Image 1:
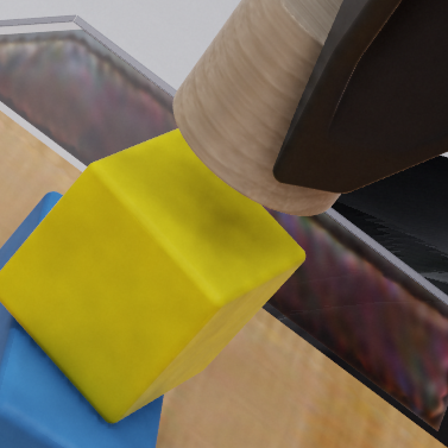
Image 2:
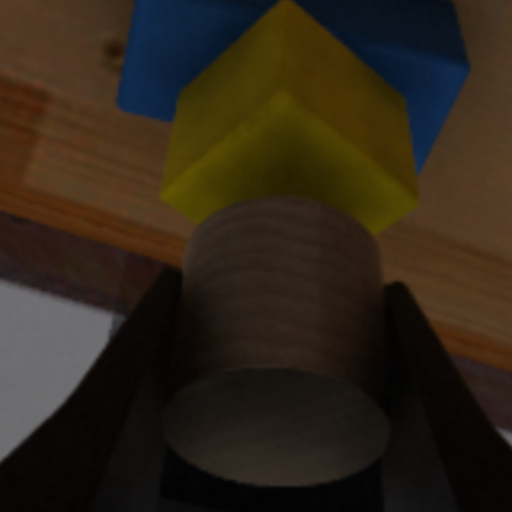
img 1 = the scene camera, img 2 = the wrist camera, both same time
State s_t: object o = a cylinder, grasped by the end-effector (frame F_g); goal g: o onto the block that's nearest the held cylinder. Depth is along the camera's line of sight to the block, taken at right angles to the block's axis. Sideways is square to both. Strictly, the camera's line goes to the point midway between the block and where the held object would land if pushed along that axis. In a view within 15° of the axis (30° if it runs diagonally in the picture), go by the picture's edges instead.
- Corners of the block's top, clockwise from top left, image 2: [154, 199], [282, 92], [424, 206], [294, 294]
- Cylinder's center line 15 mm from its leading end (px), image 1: [304, 79]
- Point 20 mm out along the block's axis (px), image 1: [277, 124]
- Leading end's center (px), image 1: [254, 147]
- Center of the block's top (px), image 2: [289, 203]

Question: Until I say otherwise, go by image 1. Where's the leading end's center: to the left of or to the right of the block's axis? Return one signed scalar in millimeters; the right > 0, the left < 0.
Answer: -0.4
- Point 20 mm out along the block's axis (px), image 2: [287, 292]
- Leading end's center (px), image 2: [283, 263]

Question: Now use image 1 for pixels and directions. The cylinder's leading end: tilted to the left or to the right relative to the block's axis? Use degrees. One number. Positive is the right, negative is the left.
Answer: 4

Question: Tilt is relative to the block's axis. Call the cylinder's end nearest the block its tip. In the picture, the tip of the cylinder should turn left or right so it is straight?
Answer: left
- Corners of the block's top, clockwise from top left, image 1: [89, 159], [187, 121], [312, 254], [222, 304]
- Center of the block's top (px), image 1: [203, 208]
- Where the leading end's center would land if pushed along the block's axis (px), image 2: [284, 203]
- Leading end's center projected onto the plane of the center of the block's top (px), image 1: [203, 205]
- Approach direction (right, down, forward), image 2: [0.03, -0.63, 0.77]
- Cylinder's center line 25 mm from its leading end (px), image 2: [276, 406]
